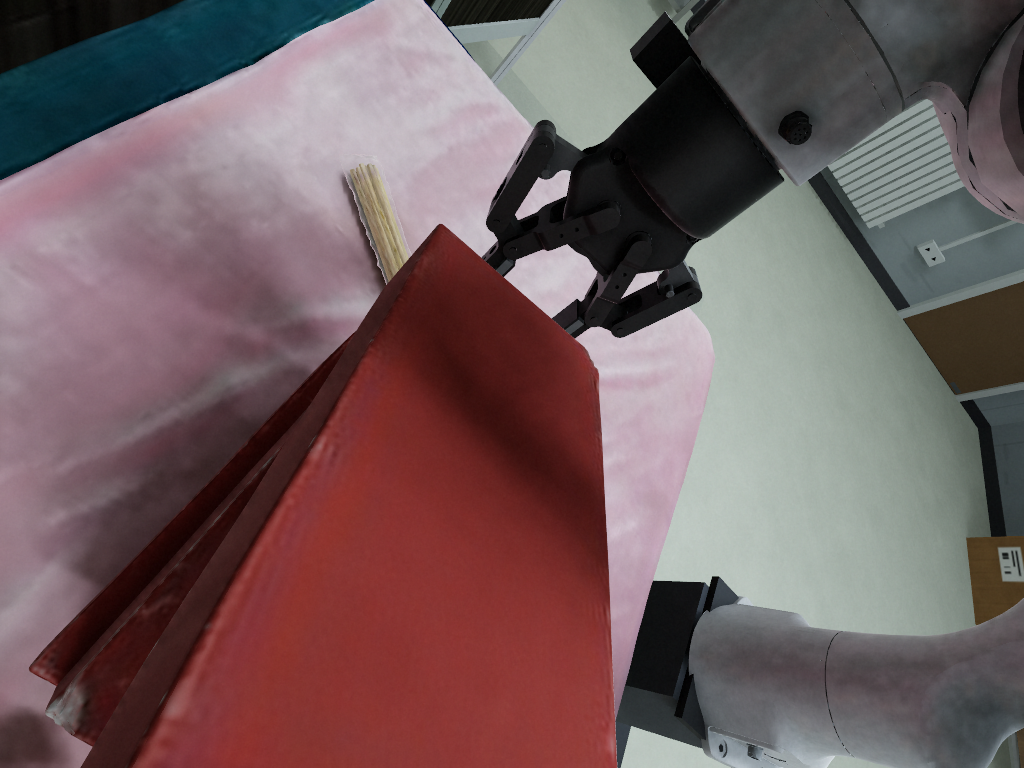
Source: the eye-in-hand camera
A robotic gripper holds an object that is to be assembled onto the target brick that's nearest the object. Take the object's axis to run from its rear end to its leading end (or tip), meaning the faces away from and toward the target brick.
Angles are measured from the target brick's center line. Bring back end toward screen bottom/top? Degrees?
Toward screen bottom, 18°
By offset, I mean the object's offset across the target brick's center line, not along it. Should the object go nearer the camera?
No
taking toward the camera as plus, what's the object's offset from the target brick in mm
+1 mm
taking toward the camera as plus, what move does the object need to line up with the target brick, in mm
-1 mm
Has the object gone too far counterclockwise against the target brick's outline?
Yes
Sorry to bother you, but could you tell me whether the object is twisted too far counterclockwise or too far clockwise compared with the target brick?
Counterclockwise
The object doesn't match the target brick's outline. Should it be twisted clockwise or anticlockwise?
clockwise
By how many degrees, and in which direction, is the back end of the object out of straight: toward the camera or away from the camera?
13°, away from the camera
